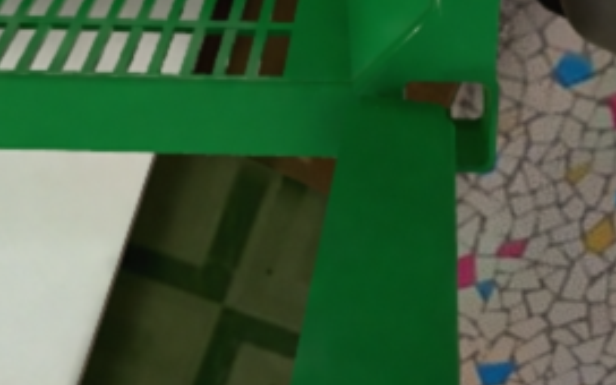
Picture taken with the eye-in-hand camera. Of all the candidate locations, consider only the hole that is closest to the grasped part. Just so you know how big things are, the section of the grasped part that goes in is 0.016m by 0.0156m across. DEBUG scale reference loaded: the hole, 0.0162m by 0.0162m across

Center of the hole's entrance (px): (446, 124)
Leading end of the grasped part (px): (399, 140)
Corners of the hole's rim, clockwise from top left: (403, 80), (491, 83), (487, 166), (402, 164)
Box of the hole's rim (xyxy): [402, 80, 491, 166]
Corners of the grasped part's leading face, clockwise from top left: (361, 93), (446, 104), (436, 184), (354, 174)
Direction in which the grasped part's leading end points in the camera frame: [0.00, -0.55, 0.83]
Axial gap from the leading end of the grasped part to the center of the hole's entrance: 2.4 mm
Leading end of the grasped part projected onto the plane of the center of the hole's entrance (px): (399, 135)
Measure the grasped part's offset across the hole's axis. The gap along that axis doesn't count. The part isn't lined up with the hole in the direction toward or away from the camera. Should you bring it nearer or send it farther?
Nearer
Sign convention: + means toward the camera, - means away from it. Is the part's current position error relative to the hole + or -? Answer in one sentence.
The error is -.
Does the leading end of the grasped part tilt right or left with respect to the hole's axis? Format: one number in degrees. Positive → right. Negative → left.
0.6
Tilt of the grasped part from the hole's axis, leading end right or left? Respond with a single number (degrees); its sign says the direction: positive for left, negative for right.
-0.6
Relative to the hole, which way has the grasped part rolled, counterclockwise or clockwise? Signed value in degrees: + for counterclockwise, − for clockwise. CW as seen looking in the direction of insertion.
-5.4
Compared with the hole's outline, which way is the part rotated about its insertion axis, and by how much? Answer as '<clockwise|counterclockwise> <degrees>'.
clockwise 5.4
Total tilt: 0.8°
